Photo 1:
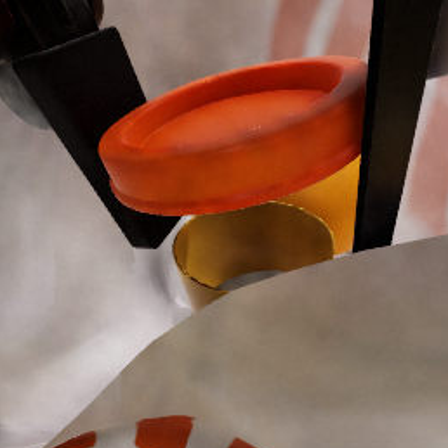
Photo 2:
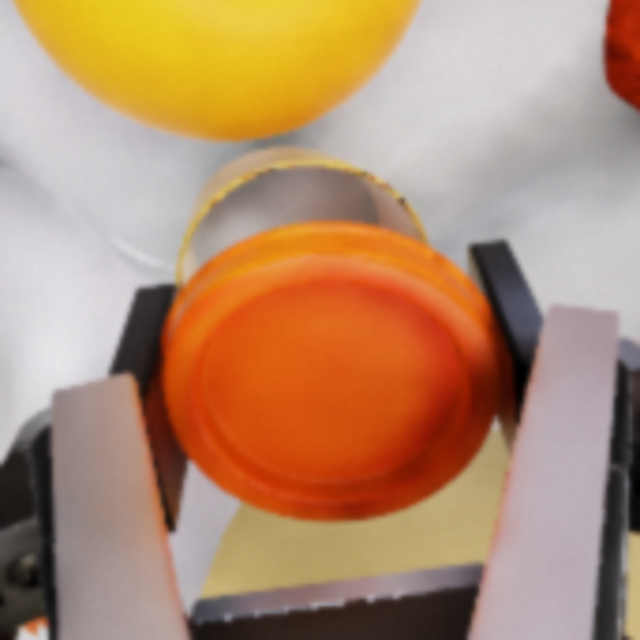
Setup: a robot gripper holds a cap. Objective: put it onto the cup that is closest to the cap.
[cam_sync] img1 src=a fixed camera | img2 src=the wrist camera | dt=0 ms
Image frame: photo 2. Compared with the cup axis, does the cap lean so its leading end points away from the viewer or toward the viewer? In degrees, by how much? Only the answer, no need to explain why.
Toward, 1.9 degrees
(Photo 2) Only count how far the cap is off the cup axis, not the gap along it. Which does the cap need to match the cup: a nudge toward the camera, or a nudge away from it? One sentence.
It needs a nudge toward the camera.
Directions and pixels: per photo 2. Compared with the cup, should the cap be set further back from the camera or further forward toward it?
Further forward
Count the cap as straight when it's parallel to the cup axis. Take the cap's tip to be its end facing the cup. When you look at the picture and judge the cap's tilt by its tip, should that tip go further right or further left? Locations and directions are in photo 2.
The tip should go further left.
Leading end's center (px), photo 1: [237, 146]
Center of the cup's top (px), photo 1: [253, 238]
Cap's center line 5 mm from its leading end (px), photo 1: [230, 116]
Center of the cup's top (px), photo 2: [308, 280]
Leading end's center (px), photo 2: [332, 368]
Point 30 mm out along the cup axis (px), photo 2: [337, 358]
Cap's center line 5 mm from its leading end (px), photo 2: [332, 386]
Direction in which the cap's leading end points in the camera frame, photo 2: [-0.03, -0.44, 0.90]
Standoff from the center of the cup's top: 24.2 mm
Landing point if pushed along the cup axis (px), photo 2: [310, 304]
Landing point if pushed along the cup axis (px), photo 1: [246, 248]
